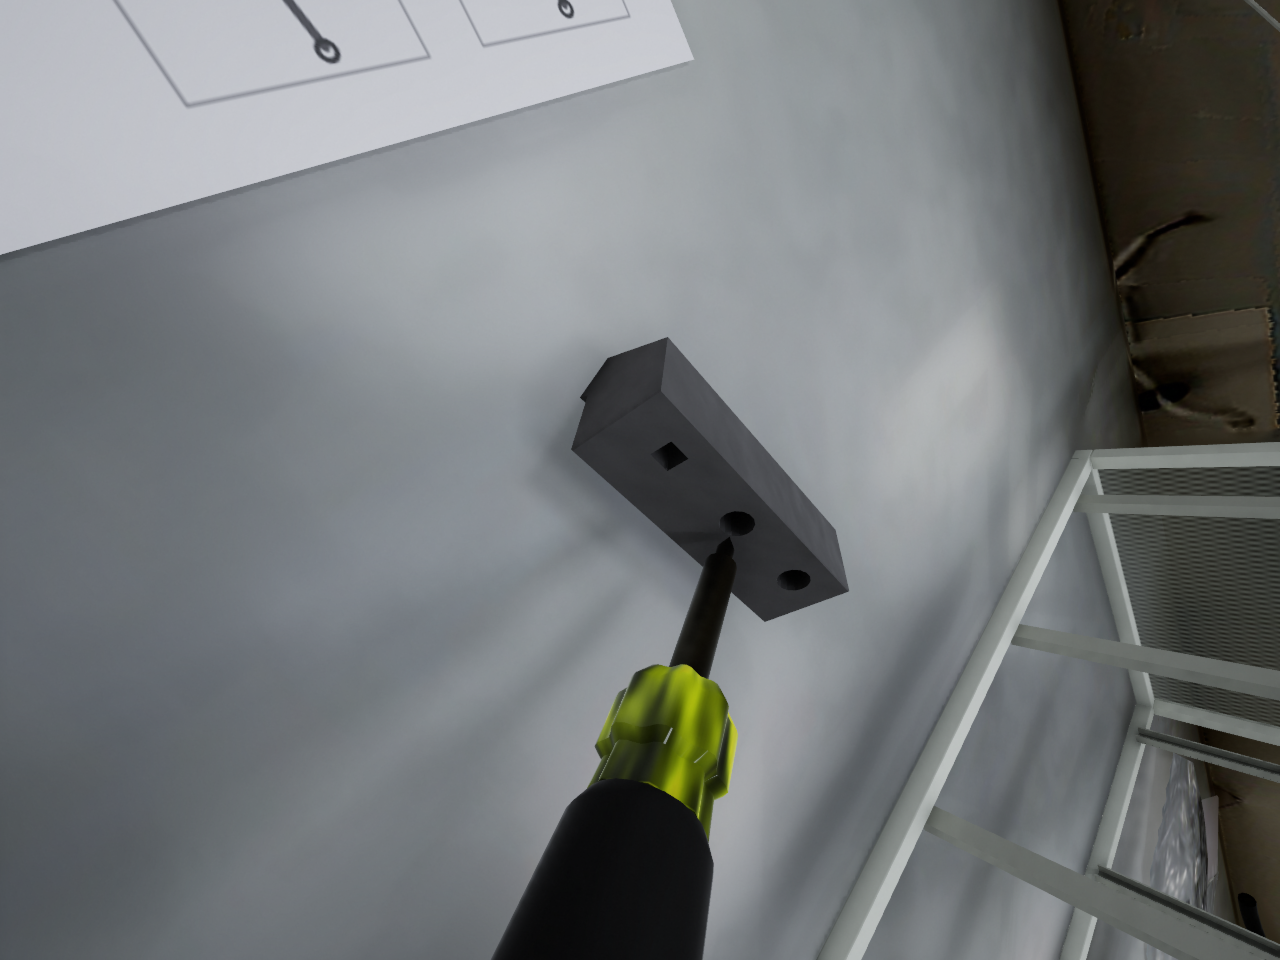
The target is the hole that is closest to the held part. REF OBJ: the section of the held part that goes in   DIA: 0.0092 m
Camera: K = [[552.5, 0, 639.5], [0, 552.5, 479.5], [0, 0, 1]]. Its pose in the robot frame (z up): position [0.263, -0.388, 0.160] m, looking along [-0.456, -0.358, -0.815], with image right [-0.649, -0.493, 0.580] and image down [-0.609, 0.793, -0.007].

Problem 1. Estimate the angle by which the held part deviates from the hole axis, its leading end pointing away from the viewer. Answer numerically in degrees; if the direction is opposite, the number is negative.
13

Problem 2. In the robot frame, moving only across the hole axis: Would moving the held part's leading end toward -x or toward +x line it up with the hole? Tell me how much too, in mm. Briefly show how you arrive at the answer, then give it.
Move to the right ≈ 2.3 mm, along [-0.54, -0.46, 0.70]
Move away from the viewer ≈ -4.9 mm, along [-0.84, 0.30, -0.46]
x: 2.3 × -0.54 + -4.9 × -0.84 = 2.9 mm
Answer: 2.9 mm +x

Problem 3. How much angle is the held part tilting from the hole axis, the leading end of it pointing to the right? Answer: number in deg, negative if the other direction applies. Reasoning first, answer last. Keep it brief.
Leading end at (729,536)
50 mm back along its center line: (692,657)
If it were straight, that would be at (734,693)
The difference has a component of 38.9 px to the left
At about 4.34 px/mm, that's 38.9 / 4.34 = 9.0 mm
Its rear end leans asin(9.0 / 50) = 10° that way, so its leading end points to the right
Answer: 10

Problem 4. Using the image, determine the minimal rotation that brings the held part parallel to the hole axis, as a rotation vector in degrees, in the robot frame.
[1, -9, 14]

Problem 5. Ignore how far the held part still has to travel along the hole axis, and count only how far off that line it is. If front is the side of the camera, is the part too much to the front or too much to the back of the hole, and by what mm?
Too much to the back, 4.9 mm.

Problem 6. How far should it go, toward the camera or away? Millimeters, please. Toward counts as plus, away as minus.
+4.9 mm

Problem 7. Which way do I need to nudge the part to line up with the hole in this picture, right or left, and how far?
Right, 2.3 mm

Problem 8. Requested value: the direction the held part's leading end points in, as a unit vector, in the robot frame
[-0.29, -0.82, -0.50]
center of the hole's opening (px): (736,523)
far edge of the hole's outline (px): (737,536)
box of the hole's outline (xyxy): [719, 511, 754, 536]
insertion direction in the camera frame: [0.10, -0.66, 0.74]

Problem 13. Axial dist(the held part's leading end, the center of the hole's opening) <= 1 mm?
yes
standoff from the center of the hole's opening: 0.5 mm
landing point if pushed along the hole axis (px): (729,535)
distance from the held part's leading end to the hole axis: 5.4 mm
